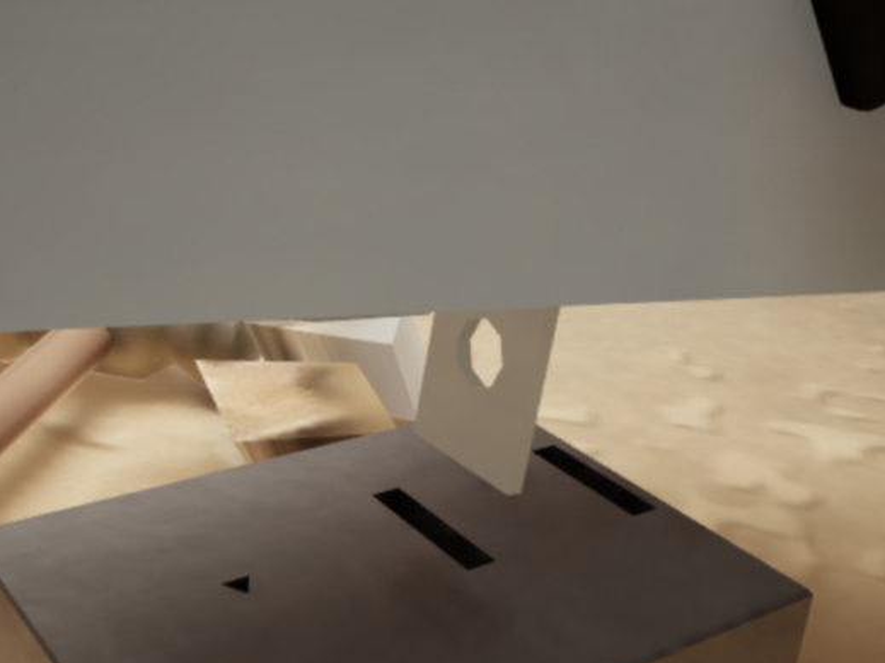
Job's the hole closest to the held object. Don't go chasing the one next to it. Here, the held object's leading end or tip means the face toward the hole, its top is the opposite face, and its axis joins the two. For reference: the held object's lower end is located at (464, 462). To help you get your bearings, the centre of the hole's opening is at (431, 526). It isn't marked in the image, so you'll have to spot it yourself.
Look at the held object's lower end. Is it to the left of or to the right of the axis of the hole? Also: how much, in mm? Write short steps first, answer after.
Leading end at (464, 462), hole at (431, 526)
Gap along the axis ≈ 16.3 mm
Pushed straight in, it lands at (455, 553)
Its miss has a component of 26.8 px to the right
Scale that way ≈ 6.22 px/mm
Offset = 26.8 / 6.22 = 4.3 mm
Answer: right, 4.3 mm
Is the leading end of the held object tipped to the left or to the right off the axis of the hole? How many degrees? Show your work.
Leading end at (464, 462)
50 mm back along its center line: (524, 134)
If it were straight, that would be at (496, 137)
The difference has a component of 28.0 px to the right
At about 7.27 px/mm, that's 28.0 / 7.27 = 3.9 mm
Its top leans asin(3.9 / 50) = 4° that way, so its leading end points to the left
Answer: left, 4°
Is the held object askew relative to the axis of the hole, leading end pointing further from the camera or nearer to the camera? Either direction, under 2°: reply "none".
nearer
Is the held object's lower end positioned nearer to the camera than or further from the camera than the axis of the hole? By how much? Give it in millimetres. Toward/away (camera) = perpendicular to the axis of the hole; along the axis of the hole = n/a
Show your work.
Leading end at (464, 462), hole at (431, 526)
Gap along the axis ≈ 16.3 mm
Pushed straight in, it lands at (455, 553)
Its miss has a component of 24.2 px nearer to the camera
Scale that way ≈ 3.19 px/mm
Offset = 24.2 / 3.19 = 7.6 mm
Answer: nearer, 7.6 mm
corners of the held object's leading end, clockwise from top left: (412, 433), (426, 432), (521, 493), (507, 495)
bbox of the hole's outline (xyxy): [371, 487, 496, 570]
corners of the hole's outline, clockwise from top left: (371, 495), (398, 487), (496, 561), (467, 570)
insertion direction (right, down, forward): [-0.06, 0.90, 0.42]
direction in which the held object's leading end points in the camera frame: [-0.15, 0.93, 0.34]
